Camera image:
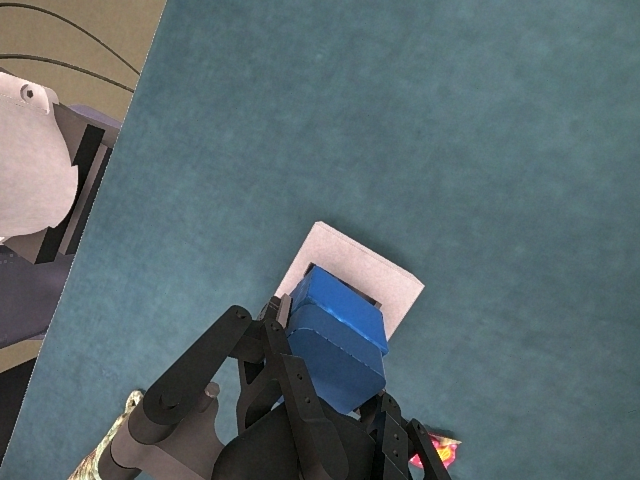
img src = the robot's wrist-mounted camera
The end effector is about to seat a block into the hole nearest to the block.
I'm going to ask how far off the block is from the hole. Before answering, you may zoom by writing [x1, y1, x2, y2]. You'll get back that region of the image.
[220, 200, 460, 440]
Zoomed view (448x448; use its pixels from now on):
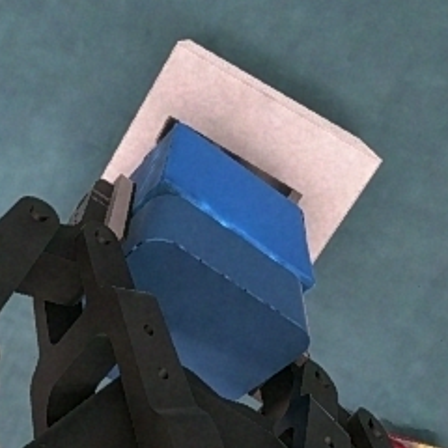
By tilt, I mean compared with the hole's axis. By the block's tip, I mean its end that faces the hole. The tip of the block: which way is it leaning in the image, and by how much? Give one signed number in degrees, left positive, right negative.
6°
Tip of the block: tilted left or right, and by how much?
Left by 6°
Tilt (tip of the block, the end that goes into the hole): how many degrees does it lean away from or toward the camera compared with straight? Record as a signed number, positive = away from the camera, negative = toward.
-16°
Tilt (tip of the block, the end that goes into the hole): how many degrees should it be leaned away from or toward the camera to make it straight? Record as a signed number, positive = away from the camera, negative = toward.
16°
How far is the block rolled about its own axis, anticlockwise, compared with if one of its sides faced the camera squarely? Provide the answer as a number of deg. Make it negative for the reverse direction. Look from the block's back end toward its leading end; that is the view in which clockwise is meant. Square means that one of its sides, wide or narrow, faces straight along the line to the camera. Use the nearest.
-31
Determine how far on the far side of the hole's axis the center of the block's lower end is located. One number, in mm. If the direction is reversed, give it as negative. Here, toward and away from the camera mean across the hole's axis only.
-7.9
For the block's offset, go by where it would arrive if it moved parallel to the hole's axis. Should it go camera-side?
No.
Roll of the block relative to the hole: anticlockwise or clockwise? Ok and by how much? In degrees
9° clockwise
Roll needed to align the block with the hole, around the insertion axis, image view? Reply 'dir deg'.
ccw 9
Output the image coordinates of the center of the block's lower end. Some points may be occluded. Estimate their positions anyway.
(193, 213)
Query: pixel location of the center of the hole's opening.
(197, 216)
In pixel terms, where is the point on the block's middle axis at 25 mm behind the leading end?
(187, 259)
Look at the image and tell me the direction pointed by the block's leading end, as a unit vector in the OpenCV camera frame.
[0.10, -0.38, 0.92]
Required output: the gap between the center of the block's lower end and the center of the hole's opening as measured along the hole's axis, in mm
15.7
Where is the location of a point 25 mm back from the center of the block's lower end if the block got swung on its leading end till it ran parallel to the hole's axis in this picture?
(185, 241)
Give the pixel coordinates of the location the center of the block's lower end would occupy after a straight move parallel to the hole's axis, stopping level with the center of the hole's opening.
(197, 199)
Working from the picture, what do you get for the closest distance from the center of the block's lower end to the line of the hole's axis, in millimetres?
8.1
